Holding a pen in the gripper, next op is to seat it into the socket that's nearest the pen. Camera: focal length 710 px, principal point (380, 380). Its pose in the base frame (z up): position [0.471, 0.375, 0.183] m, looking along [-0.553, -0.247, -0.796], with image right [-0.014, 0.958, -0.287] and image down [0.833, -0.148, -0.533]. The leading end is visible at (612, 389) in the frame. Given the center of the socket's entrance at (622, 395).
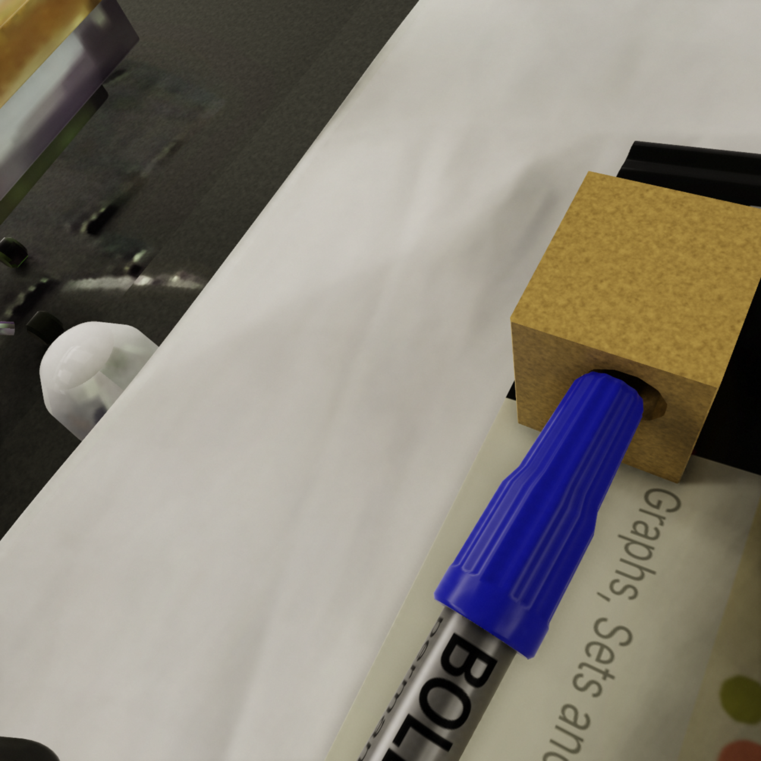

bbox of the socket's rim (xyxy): [580, 369, 667, 420]
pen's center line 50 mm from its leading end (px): (480, 628)
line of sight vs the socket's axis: 61 degrees
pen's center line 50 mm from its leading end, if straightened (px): (502, 637)
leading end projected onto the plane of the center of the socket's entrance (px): (615, 383)

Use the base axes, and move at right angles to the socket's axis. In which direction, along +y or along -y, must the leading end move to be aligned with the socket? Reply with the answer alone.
+y

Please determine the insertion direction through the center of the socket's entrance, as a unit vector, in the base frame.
[-0.87, 0.49, 0.00]

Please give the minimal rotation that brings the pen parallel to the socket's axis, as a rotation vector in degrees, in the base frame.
[-2, -4, 6]

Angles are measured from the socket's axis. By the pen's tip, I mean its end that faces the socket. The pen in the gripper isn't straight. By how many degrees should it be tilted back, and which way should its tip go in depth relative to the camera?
6°, tip away from the camera

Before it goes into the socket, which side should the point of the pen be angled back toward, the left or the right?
It should be angled back toward the left.

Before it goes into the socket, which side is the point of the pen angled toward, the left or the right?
It's angled toward the right.

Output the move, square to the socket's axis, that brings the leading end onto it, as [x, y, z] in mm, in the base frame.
[0.6, 1.0, -3.8]

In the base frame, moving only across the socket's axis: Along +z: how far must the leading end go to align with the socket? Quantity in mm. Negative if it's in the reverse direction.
-3.8

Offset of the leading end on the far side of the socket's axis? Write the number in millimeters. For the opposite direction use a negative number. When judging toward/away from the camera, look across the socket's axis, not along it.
-3.5
